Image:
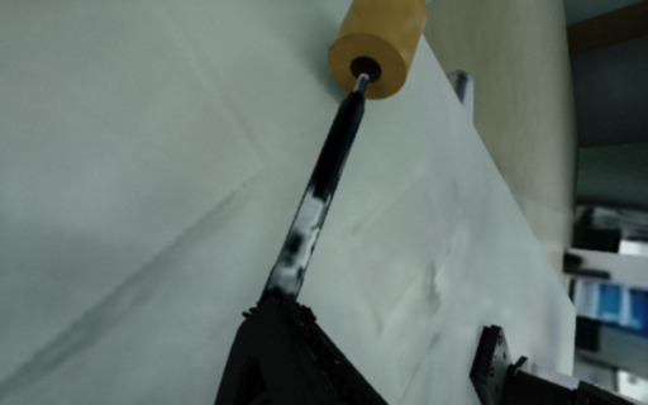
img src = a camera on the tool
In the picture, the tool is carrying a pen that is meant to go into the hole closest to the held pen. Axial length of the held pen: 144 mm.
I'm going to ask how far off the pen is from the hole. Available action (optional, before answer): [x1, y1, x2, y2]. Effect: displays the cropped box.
[280, 40, 410, 170]
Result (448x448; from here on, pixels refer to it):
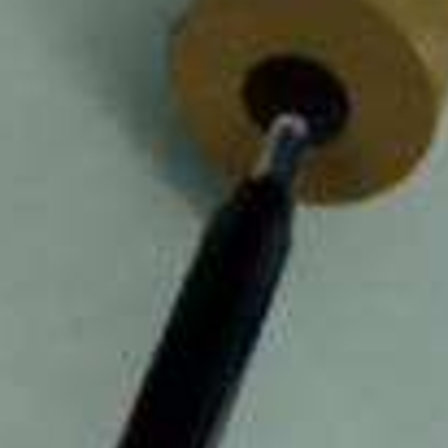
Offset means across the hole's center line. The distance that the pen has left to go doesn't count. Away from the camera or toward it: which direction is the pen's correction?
Away from the camera.
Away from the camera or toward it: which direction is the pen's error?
Toward the camera.
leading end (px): (290, 129)
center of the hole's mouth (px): (295, 103)
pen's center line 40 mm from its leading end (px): (185, 403)
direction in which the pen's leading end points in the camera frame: [0.33, -0.89, 0.32]
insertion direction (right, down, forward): [0.35, -0.89, 0.31]
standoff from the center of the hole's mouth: 5.7 mm
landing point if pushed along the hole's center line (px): (304, 95)
